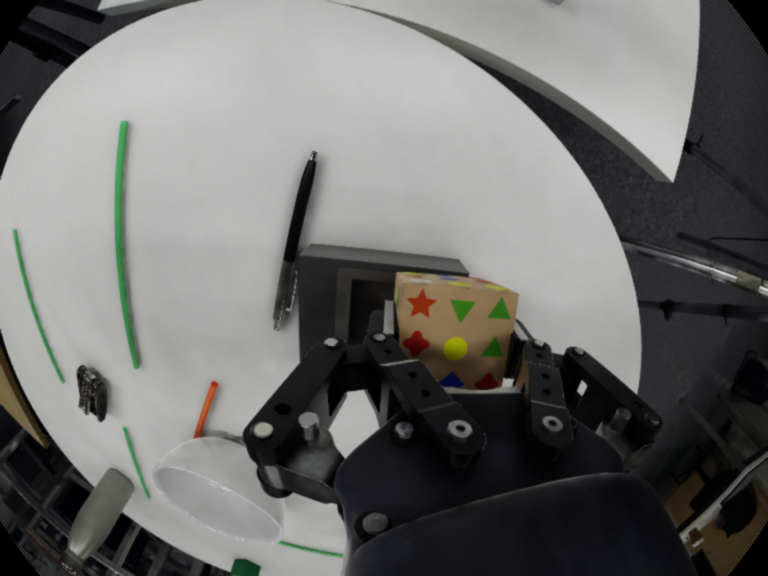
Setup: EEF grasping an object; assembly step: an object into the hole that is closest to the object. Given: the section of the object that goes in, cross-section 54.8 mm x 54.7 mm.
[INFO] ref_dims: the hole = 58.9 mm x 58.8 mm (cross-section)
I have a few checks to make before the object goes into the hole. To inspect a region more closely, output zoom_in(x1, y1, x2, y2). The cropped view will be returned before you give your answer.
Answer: zoom_in(330, 130, 610, 410)
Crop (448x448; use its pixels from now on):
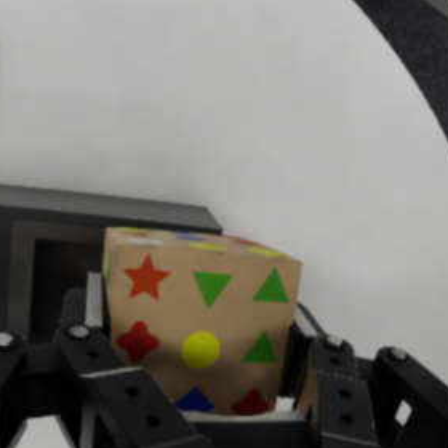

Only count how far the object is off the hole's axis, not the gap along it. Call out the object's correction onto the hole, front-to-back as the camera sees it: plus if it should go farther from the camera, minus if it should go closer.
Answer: +4.2 mm

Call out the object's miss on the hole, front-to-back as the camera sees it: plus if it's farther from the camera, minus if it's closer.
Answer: -4.2 mm

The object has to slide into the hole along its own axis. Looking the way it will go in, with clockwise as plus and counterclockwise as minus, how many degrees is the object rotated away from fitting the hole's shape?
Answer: -2°

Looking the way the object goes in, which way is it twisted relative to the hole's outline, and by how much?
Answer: Counterclockwise, 2°

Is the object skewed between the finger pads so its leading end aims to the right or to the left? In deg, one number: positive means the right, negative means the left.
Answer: 0

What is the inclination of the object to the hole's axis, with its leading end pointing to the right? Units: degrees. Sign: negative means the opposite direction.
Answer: -3

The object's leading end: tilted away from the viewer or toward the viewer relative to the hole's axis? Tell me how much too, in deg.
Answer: away, 12°

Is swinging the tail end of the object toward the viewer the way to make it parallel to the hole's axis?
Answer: no

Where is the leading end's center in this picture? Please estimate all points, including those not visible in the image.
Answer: [170, 300]

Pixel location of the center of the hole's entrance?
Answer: [97, 314]

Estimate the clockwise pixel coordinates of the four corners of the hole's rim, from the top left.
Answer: [28, 237], [183, 253], [157, 379], [20, 366]

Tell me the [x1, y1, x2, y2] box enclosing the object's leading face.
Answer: [95, 225, 244, 368]

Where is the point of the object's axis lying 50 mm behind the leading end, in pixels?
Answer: [197, 342]

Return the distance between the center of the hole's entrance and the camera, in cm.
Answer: 19.8 cm

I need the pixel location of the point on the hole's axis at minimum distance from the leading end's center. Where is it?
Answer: [97, 320]

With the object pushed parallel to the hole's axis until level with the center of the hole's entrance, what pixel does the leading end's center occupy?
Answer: [168, 294]

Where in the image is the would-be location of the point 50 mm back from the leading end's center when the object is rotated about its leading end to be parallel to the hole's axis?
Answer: [191, 376]
